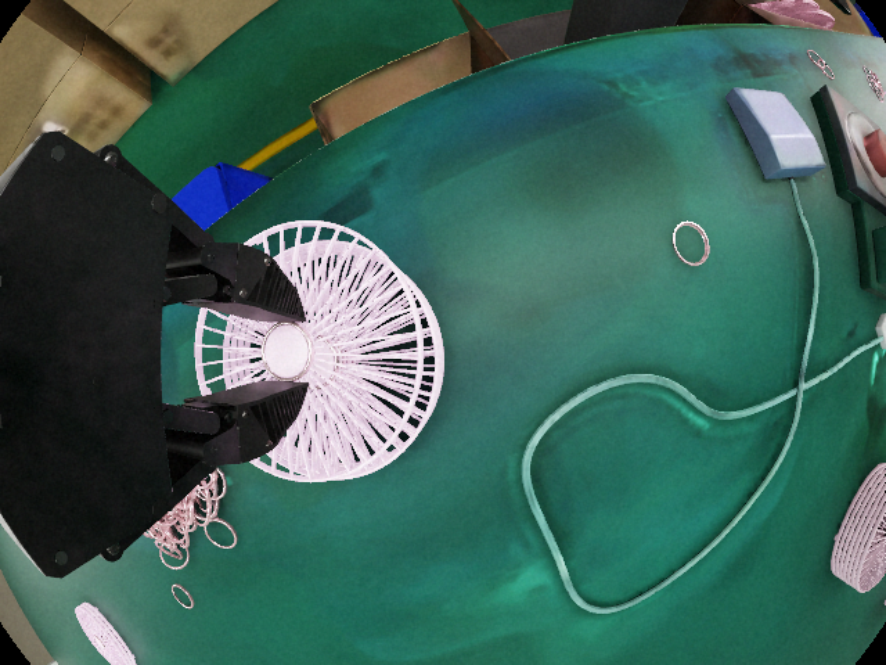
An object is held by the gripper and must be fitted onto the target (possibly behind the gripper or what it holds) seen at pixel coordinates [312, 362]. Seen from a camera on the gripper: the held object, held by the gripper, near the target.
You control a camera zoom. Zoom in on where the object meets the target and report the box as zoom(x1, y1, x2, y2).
zoom(90, 210, 400, 520)
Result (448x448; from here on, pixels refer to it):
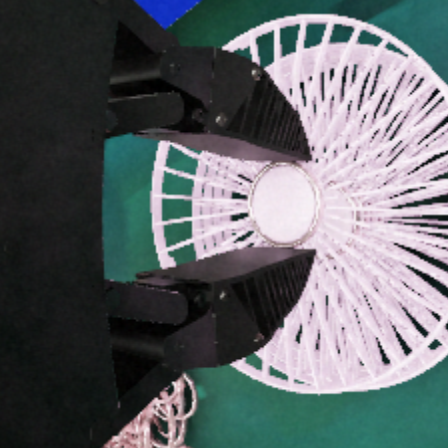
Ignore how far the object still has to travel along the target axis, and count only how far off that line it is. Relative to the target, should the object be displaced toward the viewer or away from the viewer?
Toward the viewer
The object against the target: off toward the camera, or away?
away
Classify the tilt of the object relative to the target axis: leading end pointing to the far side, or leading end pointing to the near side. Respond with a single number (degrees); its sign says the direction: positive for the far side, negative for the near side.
0
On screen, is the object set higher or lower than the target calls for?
higher
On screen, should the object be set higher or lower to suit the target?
lower
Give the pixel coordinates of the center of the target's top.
(321, 219)
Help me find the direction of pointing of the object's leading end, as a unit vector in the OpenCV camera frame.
[0.10, 0.04, 0.99]
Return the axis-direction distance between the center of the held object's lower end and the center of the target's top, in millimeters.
9
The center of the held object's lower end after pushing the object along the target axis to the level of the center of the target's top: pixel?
(309, 203)
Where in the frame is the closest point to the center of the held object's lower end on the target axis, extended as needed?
(310, 221)
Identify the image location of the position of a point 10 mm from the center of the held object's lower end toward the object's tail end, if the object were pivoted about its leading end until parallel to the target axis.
(284, 204)
